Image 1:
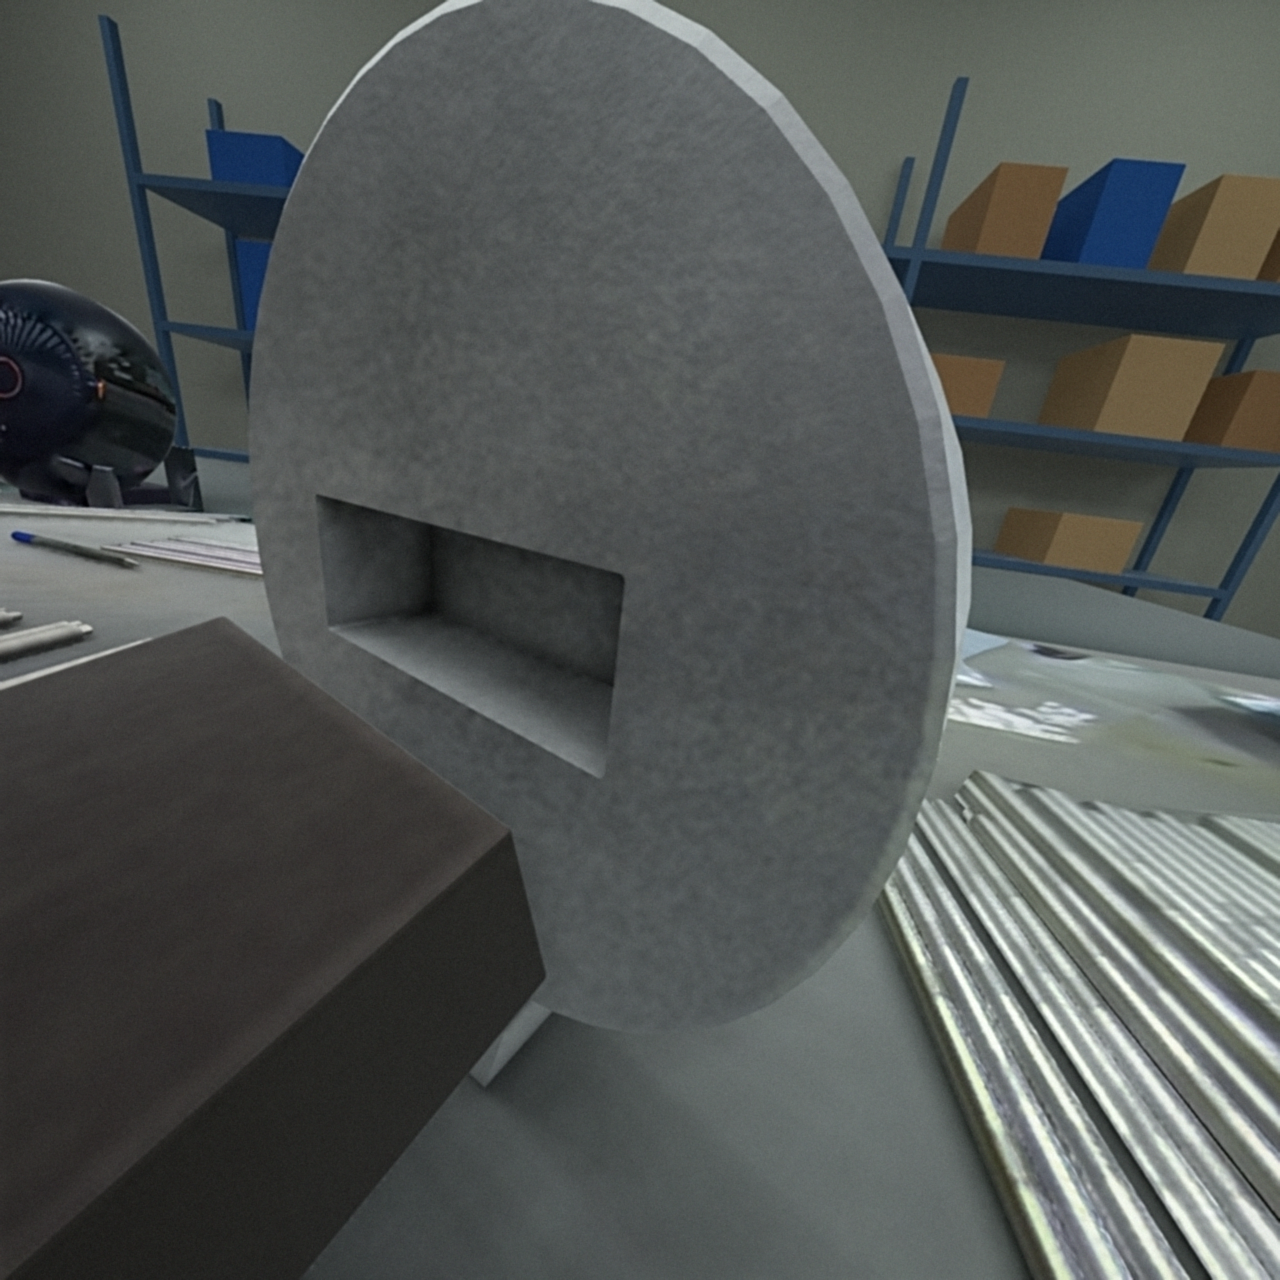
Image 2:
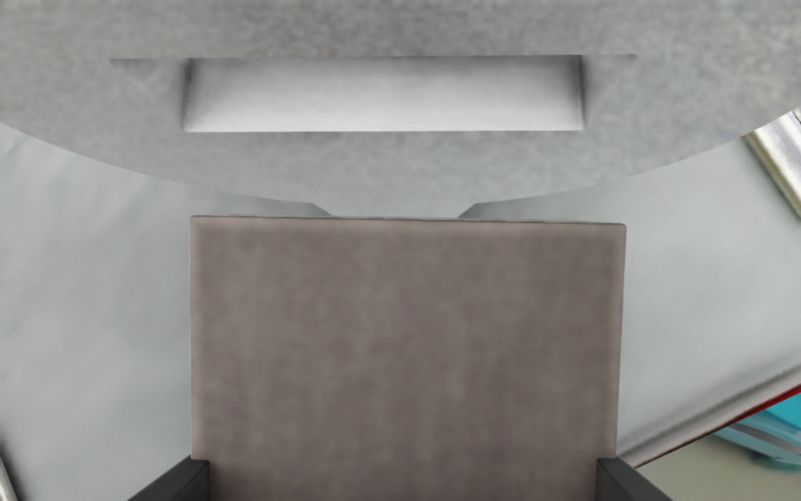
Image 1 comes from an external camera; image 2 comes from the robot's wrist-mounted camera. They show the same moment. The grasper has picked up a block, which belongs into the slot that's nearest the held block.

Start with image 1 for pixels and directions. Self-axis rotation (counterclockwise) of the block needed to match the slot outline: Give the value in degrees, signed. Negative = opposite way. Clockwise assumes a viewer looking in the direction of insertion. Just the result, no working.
+0.5

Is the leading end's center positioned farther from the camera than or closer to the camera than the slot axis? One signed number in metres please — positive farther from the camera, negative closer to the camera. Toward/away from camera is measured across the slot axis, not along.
+0.004

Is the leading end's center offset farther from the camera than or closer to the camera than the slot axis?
Farther

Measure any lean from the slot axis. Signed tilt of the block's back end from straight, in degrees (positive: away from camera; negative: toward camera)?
+7.7°

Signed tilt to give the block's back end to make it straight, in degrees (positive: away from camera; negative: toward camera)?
-7.7°

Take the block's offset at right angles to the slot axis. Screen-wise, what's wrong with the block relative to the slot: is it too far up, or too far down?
It's too far down on the screen.

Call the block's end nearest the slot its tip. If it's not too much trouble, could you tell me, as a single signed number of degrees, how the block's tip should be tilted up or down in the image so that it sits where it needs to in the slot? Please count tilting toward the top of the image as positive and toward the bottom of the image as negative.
-12.2°

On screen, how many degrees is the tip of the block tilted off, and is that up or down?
12.2°, up
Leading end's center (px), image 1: (358, 762)
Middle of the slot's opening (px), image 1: (432, 610)
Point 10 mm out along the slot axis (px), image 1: (364, 622)
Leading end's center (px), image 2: (407, 217)
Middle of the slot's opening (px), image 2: (376, 99)
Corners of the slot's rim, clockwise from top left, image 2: (106, 58), (639, 54), (583, 130), (183, 132)
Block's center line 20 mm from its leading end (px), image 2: (405, 329)
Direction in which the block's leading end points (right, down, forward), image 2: [0.02, -1.00, -0.07]
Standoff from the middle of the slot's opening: 0.014 m
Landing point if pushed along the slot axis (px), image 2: (407, 141)
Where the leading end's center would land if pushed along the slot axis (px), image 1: (451, 726)

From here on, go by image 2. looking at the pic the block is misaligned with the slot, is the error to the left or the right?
to the right

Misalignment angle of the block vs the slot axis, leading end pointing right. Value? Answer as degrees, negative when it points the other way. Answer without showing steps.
+0.4
